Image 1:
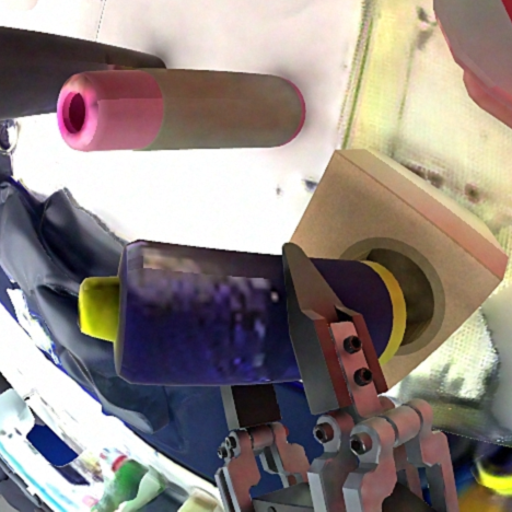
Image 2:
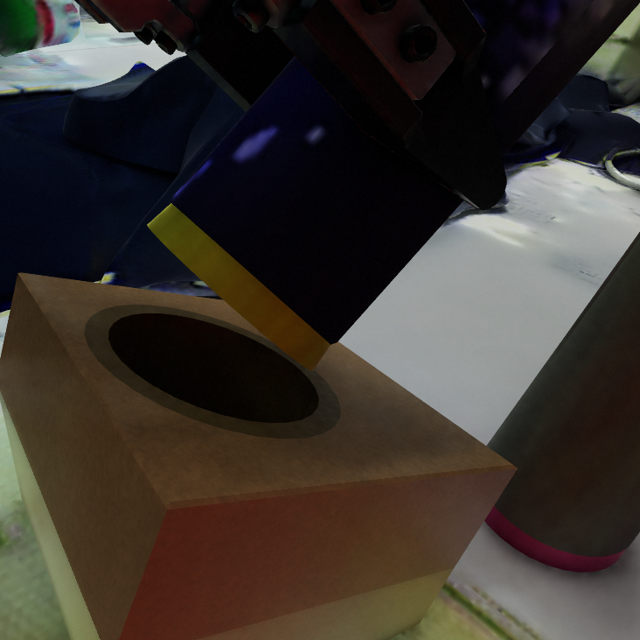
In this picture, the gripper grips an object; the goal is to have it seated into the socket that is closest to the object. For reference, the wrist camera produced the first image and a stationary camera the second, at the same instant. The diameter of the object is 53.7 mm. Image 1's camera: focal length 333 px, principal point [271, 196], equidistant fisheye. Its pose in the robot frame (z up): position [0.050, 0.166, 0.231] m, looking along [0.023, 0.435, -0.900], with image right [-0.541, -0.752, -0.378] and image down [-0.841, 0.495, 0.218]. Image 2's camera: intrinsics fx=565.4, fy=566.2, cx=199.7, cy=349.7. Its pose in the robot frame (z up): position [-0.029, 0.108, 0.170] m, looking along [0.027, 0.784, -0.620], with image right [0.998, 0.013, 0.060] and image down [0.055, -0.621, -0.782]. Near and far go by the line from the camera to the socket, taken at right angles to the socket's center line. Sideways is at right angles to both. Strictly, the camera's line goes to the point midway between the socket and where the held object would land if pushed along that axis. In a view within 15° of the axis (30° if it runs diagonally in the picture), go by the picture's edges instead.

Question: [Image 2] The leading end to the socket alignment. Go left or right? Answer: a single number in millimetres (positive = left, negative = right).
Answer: -1.8
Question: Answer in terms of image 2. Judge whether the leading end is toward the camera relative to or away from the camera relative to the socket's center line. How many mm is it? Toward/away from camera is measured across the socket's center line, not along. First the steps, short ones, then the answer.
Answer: Image 2: leading end at [230, 297], socket at [215, 360]
Image 1: leading end at [361, 316], socket at [383, 300]
Let g be the gap along the axis, d the offset away from image 2's camera, and s the offset to the right in image 2
s ≈ -1.8 mm
In image 2 it looks 16.1 mm out along the axis: 0.93 g + 0.37 d = 16.1
In image 1 it looks -1.1 mm across the axis (down is positive): -0.51 d - 0.86 s = -1.1
Solving: g = 15.2 mm, d = 5.2 mm
Answer: 5.2 mm away
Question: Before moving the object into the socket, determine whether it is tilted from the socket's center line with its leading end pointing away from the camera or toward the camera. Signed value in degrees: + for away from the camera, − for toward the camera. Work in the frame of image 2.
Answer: -12
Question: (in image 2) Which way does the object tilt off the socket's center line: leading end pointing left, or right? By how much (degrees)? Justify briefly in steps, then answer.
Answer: Leading end at [230, 297]
50 mm back along its center line: [372, 137]
If it were straight, that would be at [306, 87]
The difference has a component of 81.8 px right
At about 4.44 px/mm, that's 81.8 / 4.44 = 18.4 mm
Its rear end leans asin(18.4 / 50) = 22° that way, so its leading end points left
Answer: 22° left
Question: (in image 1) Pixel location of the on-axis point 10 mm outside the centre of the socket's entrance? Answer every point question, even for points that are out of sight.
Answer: [374, 307]
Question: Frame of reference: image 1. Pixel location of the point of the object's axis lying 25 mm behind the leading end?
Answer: [321, 317]
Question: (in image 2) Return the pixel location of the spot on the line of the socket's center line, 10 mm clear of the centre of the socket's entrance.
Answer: [228, 325]
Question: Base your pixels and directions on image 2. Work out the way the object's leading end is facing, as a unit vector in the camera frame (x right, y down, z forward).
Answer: [-0.66, 0.74, 0.16]
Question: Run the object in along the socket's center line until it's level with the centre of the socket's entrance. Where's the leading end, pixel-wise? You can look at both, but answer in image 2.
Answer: [211, 351]
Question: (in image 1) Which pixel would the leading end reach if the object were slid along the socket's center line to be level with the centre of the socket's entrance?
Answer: [375, 304]
